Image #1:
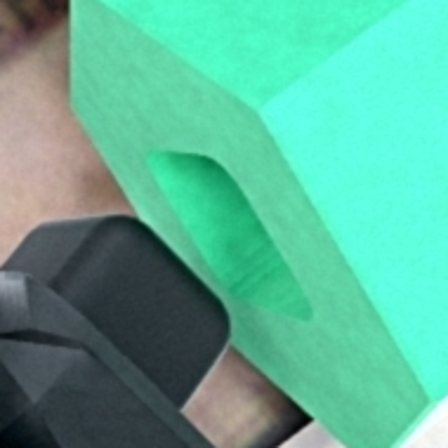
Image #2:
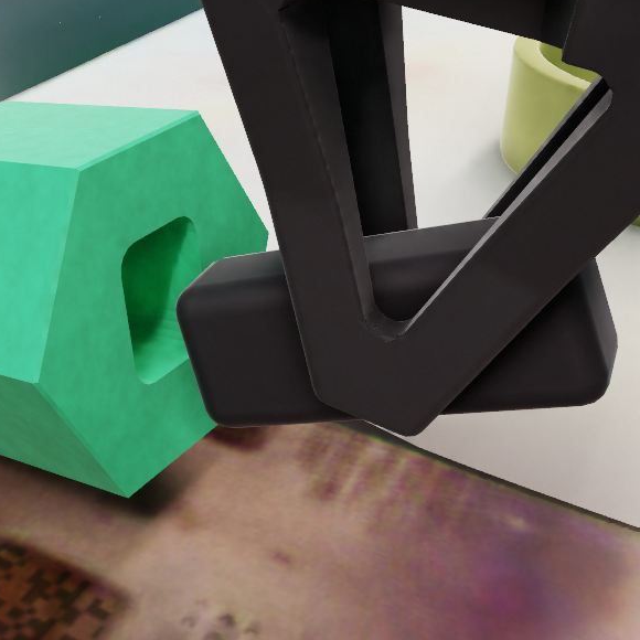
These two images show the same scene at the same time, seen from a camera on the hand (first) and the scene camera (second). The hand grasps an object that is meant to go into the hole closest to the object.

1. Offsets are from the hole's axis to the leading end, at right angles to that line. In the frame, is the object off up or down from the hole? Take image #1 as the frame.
up
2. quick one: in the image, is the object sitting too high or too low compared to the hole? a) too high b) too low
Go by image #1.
a
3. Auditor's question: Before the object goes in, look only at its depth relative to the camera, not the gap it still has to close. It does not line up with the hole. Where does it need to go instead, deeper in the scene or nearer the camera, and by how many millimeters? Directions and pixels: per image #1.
Nearer the camera, 5.3 mm
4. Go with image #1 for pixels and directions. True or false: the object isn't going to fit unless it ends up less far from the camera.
True
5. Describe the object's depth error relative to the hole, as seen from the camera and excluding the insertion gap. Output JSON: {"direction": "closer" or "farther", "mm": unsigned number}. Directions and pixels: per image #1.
{"direction": "farther", "mm": 5.3}
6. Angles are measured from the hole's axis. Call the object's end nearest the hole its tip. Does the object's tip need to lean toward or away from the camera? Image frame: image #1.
It needs to lean toward the camera.
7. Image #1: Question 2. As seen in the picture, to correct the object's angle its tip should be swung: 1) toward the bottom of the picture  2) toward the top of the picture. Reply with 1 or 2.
1
